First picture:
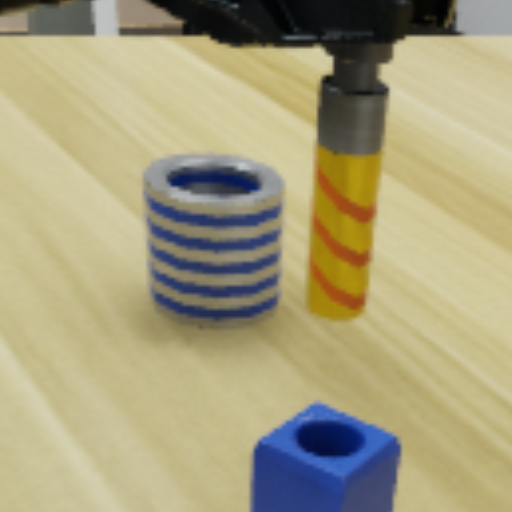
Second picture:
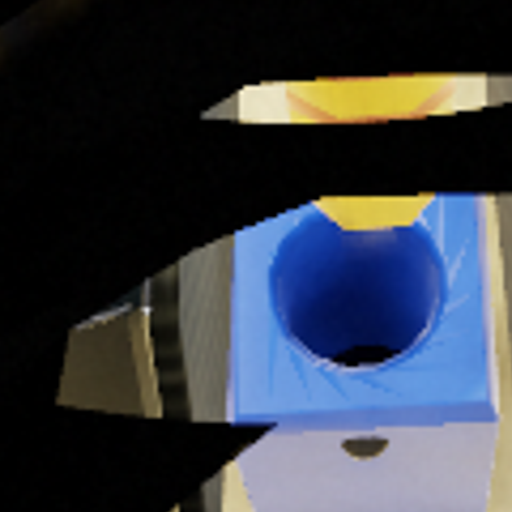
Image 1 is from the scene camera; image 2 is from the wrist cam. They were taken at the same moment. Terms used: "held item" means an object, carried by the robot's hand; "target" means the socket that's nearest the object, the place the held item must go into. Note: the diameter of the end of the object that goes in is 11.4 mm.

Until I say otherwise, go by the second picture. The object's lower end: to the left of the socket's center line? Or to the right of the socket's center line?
Right
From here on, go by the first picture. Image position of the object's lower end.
x=334, y=307
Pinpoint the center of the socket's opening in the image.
x=329, y=437
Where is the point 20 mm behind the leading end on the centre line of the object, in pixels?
x=343, y=206
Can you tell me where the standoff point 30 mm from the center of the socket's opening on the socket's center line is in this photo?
x=339, y=309
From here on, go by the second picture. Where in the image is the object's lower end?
x=372, y=157
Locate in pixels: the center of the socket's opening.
x=357, y=284
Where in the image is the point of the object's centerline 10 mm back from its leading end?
x=370, y=104
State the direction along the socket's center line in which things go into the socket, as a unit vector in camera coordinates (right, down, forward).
[-0.02, 0.51, 0.86]
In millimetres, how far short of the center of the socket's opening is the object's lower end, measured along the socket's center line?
31.1 mm
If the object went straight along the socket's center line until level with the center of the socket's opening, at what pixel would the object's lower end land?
x=379, y=283
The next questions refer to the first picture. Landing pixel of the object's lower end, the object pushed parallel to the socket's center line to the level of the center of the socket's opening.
x=324, y=441
